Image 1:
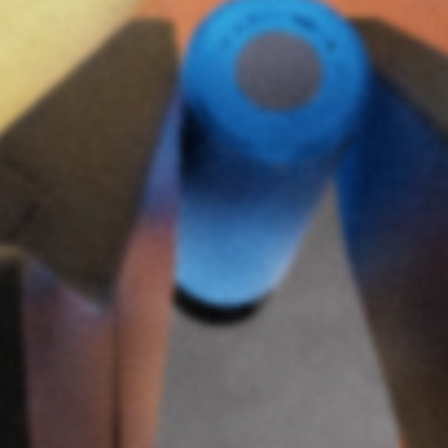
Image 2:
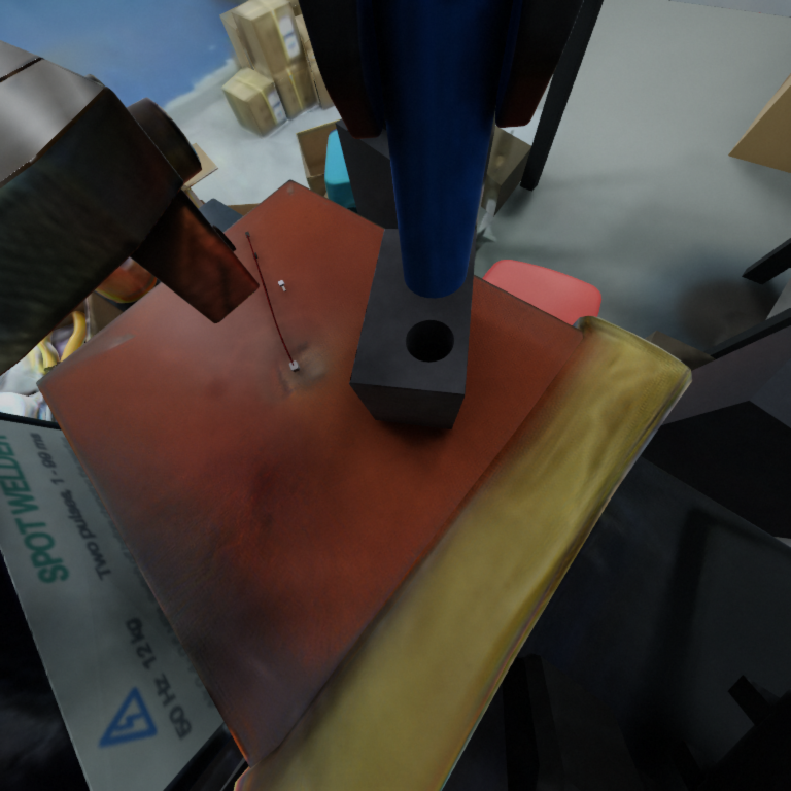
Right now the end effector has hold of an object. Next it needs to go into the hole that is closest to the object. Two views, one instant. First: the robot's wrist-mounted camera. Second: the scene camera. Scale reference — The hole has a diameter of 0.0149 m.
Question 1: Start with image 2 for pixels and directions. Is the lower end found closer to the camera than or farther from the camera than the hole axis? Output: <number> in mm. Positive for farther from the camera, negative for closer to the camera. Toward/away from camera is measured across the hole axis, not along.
3
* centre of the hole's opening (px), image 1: (218, 269)
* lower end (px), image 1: (226, 244)
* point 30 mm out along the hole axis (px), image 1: (237, 203)
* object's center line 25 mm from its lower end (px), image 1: (247, 175)
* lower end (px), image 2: (434, 275)
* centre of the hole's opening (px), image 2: (429, 340)
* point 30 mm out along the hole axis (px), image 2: (430, 261)
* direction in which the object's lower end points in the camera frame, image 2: [0.12, 0.34, 0.93]
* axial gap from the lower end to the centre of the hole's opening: 23 mm
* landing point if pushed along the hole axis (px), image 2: (432, 332)
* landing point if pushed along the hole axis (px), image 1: (213, 290)
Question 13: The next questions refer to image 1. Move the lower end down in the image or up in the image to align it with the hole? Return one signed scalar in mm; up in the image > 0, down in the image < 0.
3
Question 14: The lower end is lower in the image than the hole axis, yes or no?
yes
